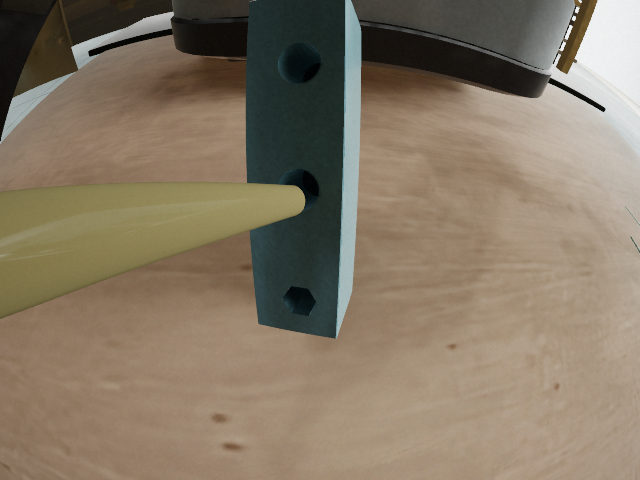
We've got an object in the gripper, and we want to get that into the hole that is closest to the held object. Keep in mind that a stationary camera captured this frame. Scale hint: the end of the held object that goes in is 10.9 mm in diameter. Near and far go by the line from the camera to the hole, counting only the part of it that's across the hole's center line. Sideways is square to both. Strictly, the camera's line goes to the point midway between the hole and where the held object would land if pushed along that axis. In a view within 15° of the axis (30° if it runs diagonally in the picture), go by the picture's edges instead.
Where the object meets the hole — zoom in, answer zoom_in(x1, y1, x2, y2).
zoom_in(160, 120, 330, 290)
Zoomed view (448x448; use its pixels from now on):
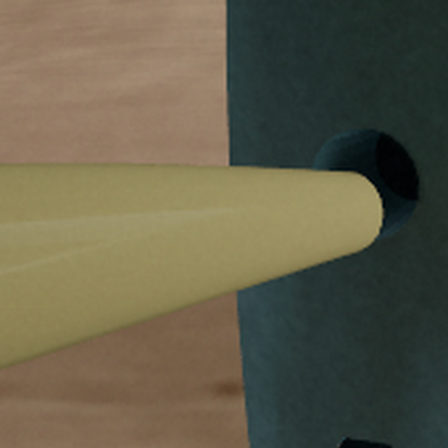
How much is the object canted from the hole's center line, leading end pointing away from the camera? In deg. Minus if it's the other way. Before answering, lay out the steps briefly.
Leading end at (347, 212)
30 mm back along its center line: (136, 241)
If it were straight, that would be at (202, 299)
The difference has a component of 36.4 px further from the camera
At about 11.04 px/mm, that's 36.4 / 11.04 = 3.3 mm
Its back end leans asin(3.3 / 30) = 6° that way, so its leading end points nearer to the camera
Answer: -6
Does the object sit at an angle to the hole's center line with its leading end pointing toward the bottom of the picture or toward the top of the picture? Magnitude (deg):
12° down
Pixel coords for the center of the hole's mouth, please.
(363, 185)
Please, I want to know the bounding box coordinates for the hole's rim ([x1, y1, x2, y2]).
[310, 128, 418, 240]
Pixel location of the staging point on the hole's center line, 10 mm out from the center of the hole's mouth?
(331, 201)
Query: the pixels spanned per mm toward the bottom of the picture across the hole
8.9
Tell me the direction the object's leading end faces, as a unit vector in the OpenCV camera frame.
[0.43, -0.18, 0.88]
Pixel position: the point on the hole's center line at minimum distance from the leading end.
(344, 194)
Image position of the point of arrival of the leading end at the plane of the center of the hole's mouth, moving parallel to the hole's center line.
(365, 201)
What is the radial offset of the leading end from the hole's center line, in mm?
1.9
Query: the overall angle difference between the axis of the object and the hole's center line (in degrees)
13
